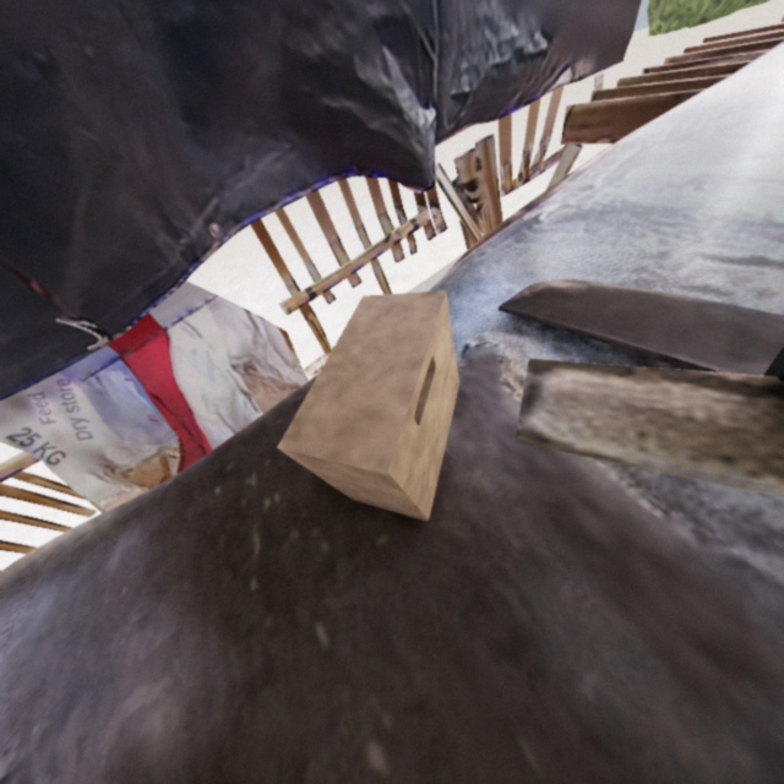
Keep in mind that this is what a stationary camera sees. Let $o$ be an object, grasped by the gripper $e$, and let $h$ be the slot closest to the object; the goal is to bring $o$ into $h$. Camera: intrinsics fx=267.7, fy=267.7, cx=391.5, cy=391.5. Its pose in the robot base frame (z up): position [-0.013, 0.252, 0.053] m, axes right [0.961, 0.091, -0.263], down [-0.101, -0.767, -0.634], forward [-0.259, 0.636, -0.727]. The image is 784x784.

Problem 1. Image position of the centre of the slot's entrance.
(425, 389)
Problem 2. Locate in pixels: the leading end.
(522, 397)
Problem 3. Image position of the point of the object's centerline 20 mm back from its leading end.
(627, 411)
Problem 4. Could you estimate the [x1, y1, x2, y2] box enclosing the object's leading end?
[515, 358, 528, 440]
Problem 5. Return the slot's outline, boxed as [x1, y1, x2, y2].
[414, 356, 435, 426]
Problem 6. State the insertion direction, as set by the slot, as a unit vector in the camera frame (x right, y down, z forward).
[-0.91, -0.09, 0.41]
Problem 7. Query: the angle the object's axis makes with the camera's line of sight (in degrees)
89
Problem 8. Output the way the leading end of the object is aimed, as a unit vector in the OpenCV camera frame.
[-0.88, -0.14, 0.45]
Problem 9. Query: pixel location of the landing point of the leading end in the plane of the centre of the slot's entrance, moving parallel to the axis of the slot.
(420, 388)
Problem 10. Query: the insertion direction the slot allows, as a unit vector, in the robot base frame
[-0.97, 0.24, 0.00]
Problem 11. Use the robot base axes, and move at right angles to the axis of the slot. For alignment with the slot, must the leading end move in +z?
No
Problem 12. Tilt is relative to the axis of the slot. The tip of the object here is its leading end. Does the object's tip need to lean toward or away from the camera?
It needs to lean toward the camera.
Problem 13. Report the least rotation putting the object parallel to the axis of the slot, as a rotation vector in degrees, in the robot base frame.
[0, 1, 4]
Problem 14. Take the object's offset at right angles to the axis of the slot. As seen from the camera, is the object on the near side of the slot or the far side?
near
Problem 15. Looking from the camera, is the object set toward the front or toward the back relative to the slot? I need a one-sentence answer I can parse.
It is set toward the front.
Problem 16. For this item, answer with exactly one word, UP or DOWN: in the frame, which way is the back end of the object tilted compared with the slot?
DOWN
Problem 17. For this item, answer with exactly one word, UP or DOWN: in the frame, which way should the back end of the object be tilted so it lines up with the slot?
UP
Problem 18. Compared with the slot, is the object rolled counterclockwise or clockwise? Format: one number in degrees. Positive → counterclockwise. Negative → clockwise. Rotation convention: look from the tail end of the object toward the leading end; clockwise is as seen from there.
3
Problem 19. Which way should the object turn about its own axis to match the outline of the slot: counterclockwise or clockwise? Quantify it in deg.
3° clockwise
